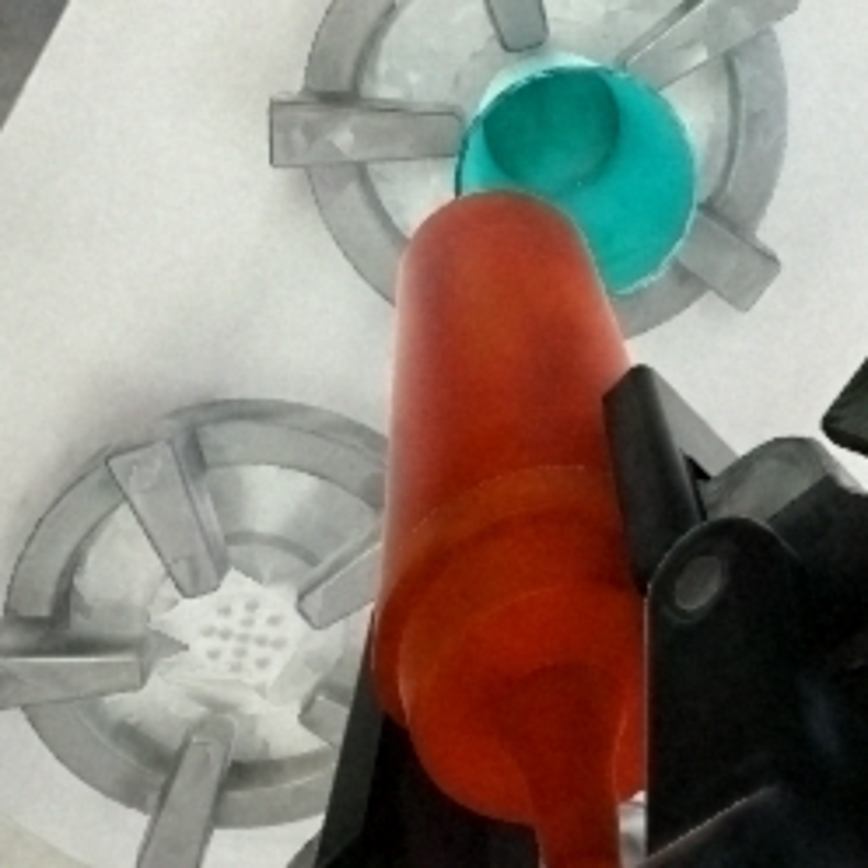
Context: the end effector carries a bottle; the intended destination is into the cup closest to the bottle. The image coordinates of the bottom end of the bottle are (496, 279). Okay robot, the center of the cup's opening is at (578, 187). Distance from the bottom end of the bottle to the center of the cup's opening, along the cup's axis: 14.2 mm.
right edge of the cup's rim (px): (692, 161)
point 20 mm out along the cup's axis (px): (590, 216)
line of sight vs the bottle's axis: 24°
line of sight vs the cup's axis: 16°
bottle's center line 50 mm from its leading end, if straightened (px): (505, 409)
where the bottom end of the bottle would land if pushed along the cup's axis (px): (495, 254)
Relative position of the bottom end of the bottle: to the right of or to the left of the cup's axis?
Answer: left
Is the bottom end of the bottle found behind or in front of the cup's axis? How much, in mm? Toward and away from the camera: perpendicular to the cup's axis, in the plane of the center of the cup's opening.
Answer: behind, 9.6 mm
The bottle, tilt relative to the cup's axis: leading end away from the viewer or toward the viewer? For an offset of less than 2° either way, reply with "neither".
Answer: toward
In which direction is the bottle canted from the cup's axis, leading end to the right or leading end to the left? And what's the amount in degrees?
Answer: left, 1°
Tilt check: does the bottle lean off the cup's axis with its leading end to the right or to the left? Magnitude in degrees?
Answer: left, 1°
